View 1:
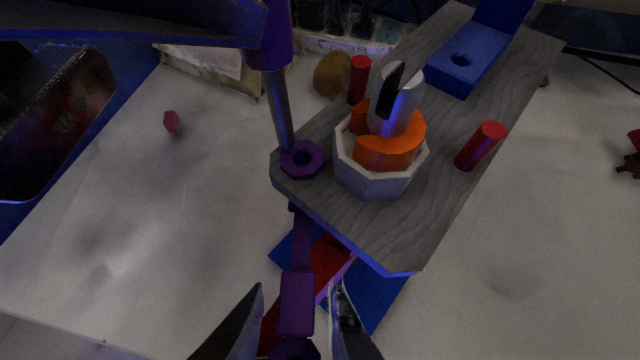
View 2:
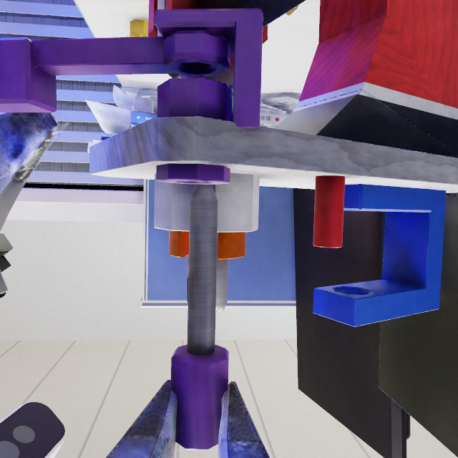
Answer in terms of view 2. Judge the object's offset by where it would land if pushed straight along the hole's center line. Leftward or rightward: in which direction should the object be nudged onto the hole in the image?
Leftward

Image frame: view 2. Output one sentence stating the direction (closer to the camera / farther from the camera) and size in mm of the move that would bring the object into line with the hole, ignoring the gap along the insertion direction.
Move it 7 mm farther from the camera.

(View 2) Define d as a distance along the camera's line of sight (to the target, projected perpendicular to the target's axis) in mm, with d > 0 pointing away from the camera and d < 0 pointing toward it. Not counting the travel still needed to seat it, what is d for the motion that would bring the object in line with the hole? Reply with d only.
7

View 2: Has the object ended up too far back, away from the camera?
No
